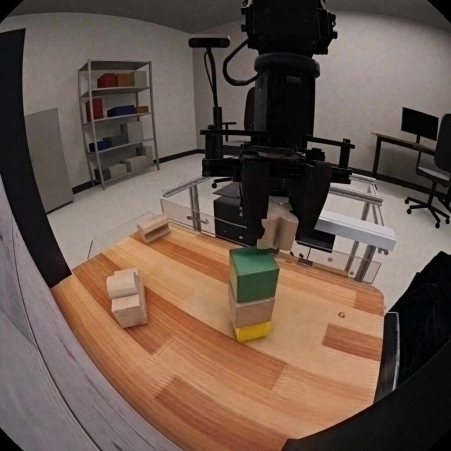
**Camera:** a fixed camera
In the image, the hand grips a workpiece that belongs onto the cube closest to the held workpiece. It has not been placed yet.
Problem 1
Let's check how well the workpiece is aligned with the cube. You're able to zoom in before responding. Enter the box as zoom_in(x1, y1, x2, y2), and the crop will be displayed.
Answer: zoom_in(200, 170, 350, 320)
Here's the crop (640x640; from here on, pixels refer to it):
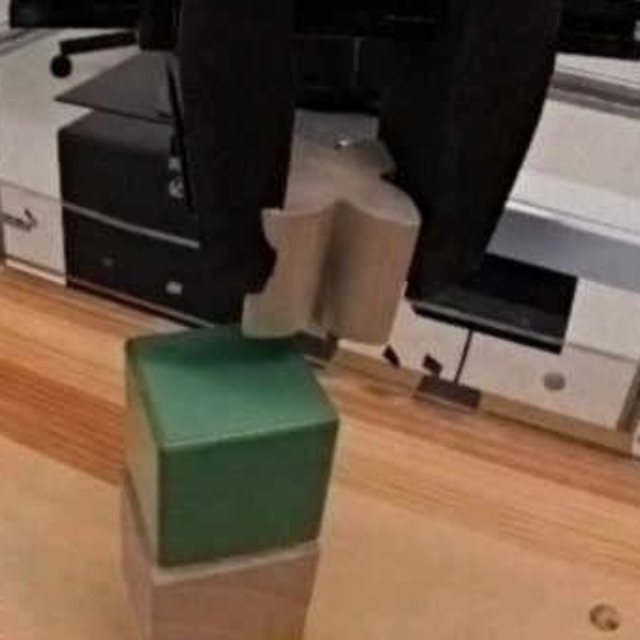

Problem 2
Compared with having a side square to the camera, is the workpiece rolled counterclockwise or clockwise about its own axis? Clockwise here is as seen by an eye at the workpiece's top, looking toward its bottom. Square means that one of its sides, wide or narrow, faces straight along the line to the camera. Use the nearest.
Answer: counterclockwise

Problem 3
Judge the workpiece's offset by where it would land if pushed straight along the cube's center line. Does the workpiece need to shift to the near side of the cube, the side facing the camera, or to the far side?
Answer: near

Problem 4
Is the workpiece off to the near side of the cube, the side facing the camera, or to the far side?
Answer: far

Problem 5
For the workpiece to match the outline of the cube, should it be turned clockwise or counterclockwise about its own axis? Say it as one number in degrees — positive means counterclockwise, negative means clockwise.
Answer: 16

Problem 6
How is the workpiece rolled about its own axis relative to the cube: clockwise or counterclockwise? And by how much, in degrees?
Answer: clockwise, 16°

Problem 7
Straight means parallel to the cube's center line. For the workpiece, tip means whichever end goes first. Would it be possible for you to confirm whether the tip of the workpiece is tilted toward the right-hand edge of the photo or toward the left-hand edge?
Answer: It is tilted toward the left-hand edge.

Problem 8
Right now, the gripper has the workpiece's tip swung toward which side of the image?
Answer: Left

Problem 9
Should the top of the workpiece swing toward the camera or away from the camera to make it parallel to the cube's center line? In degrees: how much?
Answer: away, 7°

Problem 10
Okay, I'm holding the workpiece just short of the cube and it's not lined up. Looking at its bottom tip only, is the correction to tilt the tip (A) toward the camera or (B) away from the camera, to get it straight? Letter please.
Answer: A
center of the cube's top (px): (227, 374)
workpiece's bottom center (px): (313, 295)
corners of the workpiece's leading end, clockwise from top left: (240, 247), (374, 257), (392, 348), (241, 338)
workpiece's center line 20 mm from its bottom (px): (331, 196)
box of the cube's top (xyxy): [122, 314, 344, 448]
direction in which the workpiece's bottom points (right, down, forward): [-0.01, 0.81, 0.59]
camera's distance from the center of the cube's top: 14.3 cm

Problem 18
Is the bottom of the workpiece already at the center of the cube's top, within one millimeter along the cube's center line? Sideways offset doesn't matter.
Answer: no
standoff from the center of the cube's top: 6.6 mm
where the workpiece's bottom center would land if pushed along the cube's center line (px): (309, 327)
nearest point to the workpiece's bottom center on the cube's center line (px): (229, 341)
